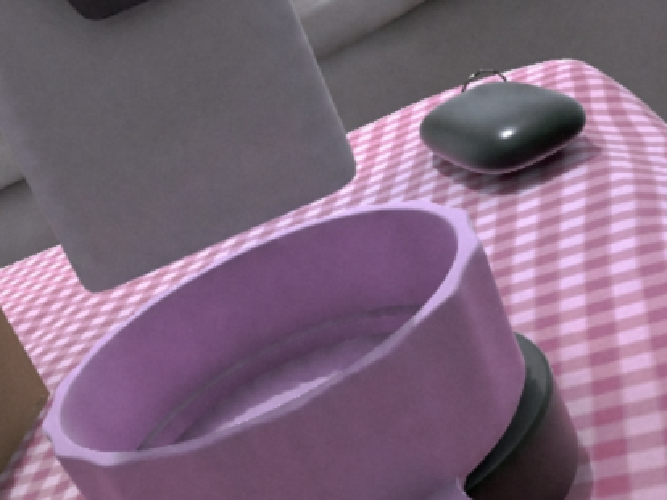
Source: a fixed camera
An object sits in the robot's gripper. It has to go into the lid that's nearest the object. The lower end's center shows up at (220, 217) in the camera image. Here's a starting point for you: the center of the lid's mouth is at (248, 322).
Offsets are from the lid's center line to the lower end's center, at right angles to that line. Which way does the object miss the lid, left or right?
right
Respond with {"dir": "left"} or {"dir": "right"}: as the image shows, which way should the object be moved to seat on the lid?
{"dir": "left"}
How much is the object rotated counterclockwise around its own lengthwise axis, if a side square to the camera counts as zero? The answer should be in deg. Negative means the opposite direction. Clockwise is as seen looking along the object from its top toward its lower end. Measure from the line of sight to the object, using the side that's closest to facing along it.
-8
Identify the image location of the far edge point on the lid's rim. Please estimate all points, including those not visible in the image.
(222, 264)
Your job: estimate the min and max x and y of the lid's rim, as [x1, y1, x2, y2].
[59, 213, 457, 451]
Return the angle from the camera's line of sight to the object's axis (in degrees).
75°
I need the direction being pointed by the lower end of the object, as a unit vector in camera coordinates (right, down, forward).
[0.44, 0.82, 0.36]
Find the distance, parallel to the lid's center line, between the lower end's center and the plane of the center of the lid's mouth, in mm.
16 mm
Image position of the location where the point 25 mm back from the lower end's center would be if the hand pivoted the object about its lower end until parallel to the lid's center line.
(140, 54)
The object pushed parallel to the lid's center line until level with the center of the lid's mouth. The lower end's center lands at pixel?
(266, 312)
